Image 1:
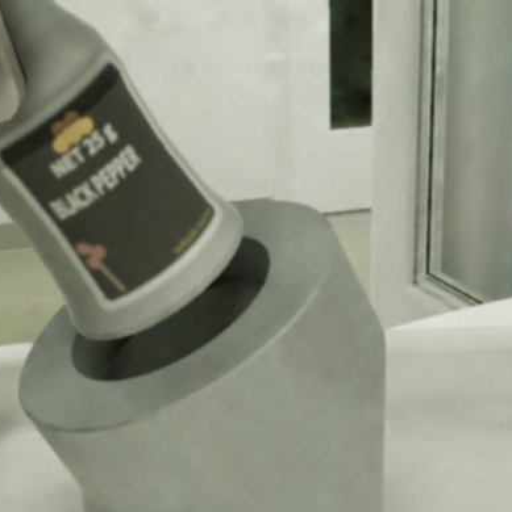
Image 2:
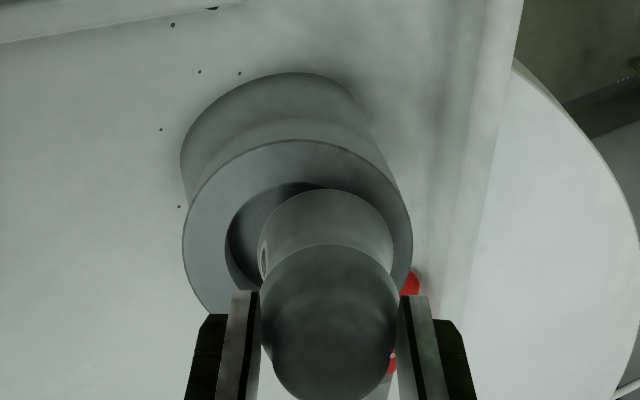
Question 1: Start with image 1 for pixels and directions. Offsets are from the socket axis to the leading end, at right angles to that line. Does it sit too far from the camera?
Yes.
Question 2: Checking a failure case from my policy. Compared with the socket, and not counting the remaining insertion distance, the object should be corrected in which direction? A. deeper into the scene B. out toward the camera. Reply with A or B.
B
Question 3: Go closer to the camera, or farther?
Closer.
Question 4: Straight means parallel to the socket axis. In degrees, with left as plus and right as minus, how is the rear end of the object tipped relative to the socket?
+4°
